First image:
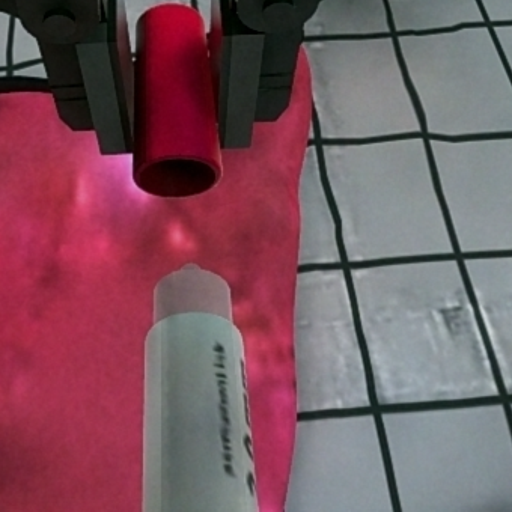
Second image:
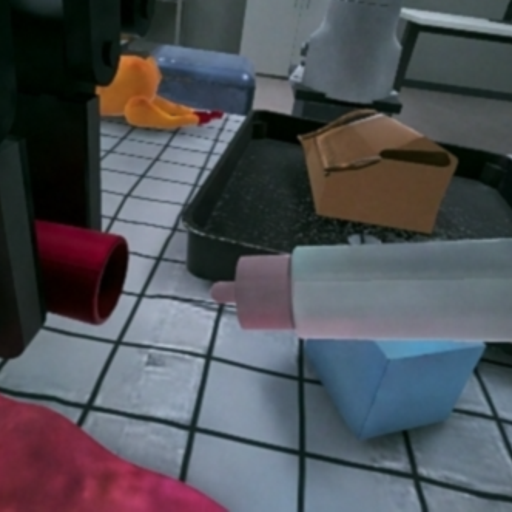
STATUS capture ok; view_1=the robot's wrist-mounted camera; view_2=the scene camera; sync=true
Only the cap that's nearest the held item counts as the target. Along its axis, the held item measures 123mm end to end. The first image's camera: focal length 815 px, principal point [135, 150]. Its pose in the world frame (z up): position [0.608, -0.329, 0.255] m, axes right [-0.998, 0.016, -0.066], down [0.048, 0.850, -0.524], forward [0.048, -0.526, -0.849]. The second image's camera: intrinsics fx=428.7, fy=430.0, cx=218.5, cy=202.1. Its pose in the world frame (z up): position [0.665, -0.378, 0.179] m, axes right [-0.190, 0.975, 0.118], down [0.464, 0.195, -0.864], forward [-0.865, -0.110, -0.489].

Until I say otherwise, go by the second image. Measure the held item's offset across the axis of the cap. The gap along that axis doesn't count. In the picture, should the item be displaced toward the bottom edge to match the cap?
Yes
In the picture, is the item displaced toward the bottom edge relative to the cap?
No
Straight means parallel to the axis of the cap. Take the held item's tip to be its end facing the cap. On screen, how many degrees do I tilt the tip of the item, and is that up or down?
12°, up
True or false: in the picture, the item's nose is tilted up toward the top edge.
False
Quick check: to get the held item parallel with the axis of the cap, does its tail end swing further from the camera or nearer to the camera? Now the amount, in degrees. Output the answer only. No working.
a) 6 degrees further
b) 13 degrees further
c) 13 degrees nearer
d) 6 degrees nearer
b
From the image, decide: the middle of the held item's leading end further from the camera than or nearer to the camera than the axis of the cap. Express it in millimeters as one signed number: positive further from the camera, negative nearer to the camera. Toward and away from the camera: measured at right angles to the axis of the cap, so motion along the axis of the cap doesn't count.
+0.5
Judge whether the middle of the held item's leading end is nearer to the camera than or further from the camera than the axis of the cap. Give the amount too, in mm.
further, 0.5 mm
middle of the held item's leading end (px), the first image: [190, 265]
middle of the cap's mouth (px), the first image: [177, 178]
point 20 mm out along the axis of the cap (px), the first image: [182, 281]
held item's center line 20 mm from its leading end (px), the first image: [194, 366]
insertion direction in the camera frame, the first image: [-0.02, -0.85, 0.52]
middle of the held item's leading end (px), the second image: [210, 292]
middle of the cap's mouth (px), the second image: [113, 280]
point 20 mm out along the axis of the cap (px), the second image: [220, 305]
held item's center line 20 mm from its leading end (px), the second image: [325, 291]
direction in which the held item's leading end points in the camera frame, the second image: [-0.96, 0.07, 0.27]
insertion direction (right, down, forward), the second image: [-0.97, -0.20, 0.11]
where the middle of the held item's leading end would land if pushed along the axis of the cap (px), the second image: [116, 271]
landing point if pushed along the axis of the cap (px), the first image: [185, 175]
